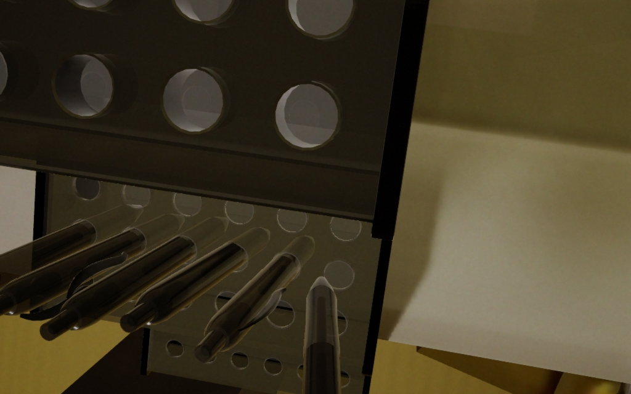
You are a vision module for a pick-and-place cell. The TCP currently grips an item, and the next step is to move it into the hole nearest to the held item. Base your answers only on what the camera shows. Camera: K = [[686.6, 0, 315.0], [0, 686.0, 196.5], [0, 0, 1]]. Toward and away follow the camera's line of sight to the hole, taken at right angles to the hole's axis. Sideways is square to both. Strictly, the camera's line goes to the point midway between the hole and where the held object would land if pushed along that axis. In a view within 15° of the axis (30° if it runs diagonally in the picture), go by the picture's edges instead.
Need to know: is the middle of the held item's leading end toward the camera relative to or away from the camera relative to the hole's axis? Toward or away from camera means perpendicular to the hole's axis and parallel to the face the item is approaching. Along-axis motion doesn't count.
Away

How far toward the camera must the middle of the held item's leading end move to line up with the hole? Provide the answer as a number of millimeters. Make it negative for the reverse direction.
2.2

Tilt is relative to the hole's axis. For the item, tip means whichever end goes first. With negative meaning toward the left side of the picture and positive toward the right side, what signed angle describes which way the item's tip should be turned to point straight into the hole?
+10°

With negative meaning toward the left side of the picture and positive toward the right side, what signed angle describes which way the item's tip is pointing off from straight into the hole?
-10°

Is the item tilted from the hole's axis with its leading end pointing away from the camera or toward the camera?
Toward

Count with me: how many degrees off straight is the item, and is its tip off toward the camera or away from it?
5 degrees, toward the camera.

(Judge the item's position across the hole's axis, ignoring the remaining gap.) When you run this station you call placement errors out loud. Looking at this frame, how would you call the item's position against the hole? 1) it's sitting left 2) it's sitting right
1

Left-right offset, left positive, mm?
5.3 mm
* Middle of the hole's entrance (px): [338, 275]
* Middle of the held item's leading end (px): [321, 279]
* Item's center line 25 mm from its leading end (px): [321, 310]
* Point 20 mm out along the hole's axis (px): [332, 291]
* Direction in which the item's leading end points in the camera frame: [0.01, -0.30, 0.95]
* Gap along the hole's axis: 6.3 mm
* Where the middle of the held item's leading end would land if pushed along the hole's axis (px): [323, 275]
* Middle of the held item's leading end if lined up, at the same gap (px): [336, 280]
